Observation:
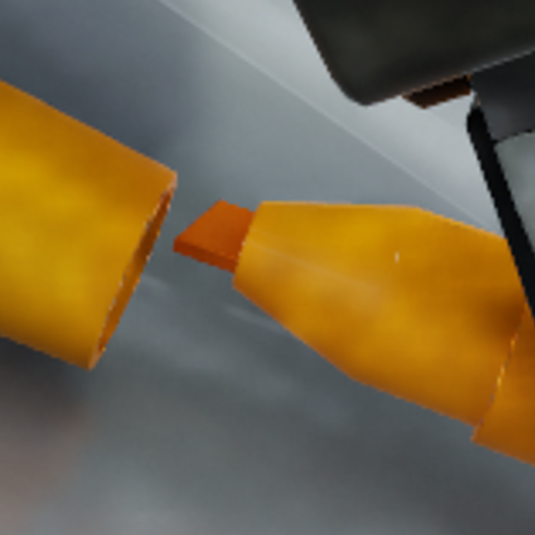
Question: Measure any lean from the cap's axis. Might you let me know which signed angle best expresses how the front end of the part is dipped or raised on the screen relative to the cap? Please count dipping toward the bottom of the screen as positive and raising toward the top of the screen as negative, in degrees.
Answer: +5°
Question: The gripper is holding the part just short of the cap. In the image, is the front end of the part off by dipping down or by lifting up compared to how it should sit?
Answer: down
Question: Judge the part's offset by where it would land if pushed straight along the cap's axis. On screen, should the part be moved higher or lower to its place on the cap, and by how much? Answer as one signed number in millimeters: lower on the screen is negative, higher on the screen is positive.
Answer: -5 mm
